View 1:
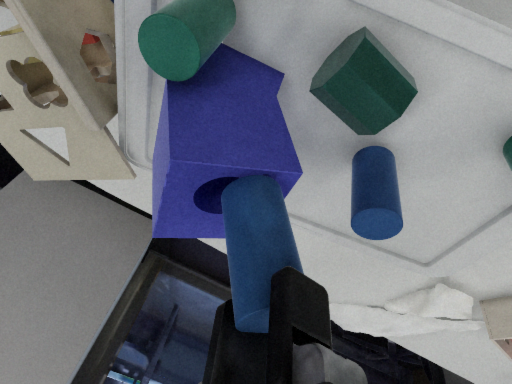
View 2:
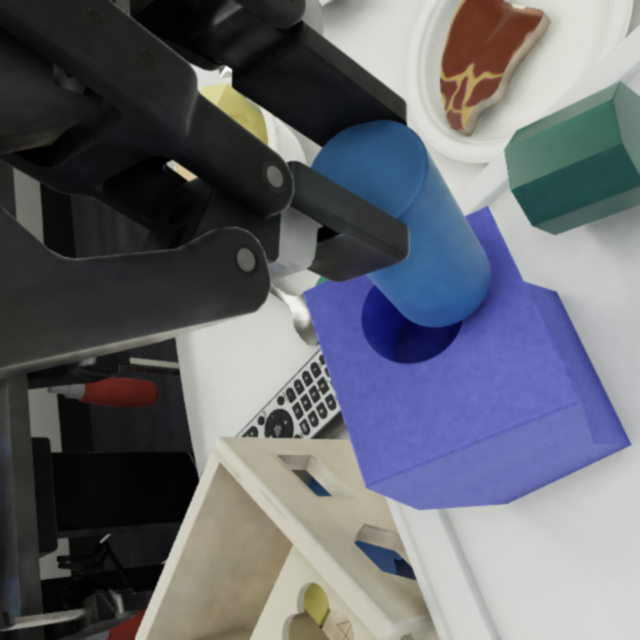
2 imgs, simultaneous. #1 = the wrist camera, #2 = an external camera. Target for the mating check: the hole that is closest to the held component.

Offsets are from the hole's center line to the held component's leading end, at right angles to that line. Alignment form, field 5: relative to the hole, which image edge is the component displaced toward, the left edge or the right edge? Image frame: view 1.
Right edge
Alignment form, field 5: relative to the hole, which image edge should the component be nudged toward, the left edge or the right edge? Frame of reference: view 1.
Left edge
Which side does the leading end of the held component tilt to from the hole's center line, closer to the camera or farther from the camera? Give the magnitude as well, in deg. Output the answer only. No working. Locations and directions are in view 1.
3 degrees farther
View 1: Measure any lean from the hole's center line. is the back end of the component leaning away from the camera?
no
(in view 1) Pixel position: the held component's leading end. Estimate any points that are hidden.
(251, 194)
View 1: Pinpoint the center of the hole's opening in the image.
(225, 196)
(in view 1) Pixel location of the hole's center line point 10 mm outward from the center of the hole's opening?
(228, 214)
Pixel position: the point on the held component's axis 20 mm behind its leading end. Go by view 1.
(258, 229)
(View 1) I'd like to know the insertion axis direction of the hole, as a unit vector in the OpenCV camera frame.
[-0.18, -0.80, 0.57]
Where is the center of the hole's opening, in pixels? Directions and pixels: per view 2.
(411, 312)
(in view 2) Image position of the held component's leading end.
(440, 280)
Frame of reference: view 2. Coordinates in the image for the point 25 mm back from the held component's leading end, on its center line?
(413, 242)
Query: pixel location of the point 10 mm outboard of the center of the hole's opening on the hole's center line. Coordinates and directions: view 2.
(402, 301)
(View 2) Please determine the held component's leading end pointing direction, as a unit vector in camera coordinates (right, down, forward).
[0.41, 0.35, 0.84]
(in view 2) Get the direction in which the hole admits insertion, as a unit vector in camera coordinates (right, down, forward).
[0.36, 0.32, 0.87]
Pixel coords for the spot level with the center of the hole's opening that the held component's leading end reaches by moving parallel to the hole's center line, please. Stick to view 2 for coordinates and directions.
(441, 282)
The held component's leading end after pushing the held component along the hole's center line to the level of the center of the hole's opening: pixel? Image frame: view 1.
(250, 192)
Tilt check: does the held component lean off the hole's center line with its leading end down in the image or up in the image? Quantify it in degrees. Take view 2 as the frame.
2 degrees down
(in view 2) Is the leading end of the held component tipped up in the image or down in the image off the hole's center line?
Down
